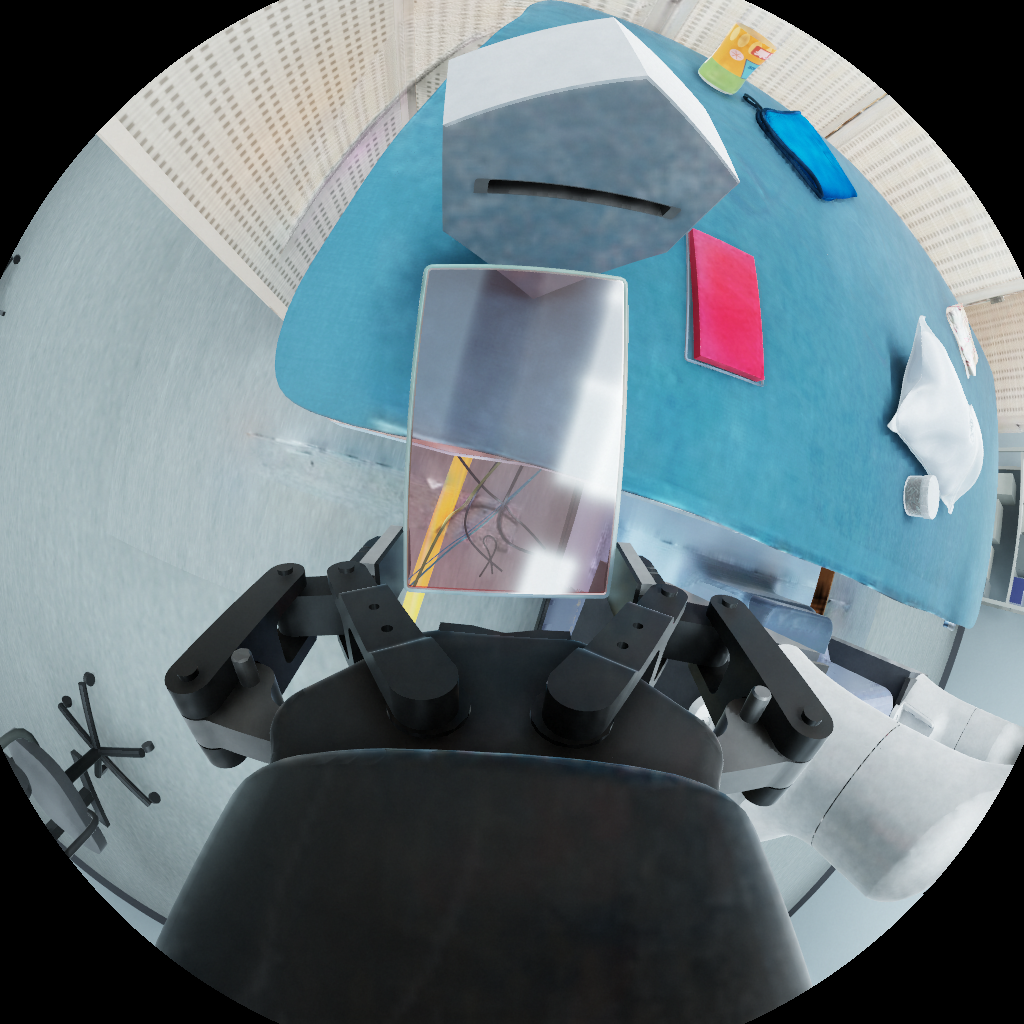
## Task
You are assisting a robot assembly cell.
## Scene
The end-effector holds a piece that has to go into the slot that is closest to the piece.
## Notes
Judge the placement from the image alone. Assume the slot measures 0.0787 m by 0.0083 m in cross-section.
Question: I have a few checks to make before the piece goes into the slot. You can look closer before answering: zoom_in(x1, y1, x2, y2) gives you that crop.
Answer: zoom_in(170, 20, 780, 630)
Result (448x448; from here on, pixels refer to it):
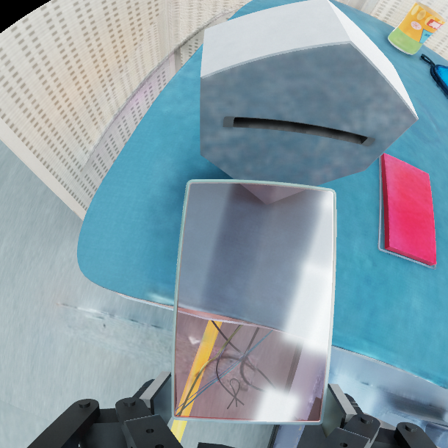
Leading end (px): x=261, y=181
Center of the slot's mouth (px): x=304, y=128
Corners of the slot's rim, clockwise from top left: x=234, y=117, x=368, y=137, x=362, y=144, x=232, y=126
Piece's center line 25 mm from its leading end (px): x=258, y=226
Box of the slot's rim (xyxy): [232, 117, 368, 144]
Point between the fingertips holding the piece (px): x=249, y=392
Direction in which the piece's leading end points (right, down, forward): [0.06, -0.98, -0.19]
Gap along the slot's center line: 39.1 mm
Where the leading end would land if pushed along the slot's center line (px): x=256, y=127
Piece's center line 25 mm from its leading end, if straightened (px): x=264, y=225

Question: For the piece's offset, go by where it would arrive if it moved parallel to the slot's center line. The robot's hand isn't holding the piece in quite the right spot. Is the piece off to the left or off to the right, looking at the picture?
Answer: It's off to the left.

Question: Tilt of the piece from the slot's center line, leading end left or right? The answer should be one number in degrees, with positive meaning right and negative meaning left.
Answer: 7

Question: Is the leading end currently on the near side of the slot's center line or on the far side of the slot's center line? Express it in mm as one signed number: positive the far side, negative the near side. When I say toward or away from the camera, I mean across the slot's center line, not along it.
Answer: -4.5

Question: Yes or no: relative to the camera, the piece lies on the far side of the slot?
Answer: No

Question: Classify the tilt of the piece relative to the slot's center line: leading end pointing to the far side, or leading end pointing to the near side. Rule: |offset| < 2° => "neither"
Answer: Near side

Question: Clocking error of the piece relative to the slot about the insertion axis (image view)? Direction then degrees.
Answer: CCW 9 deg
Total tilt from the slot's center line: 9°
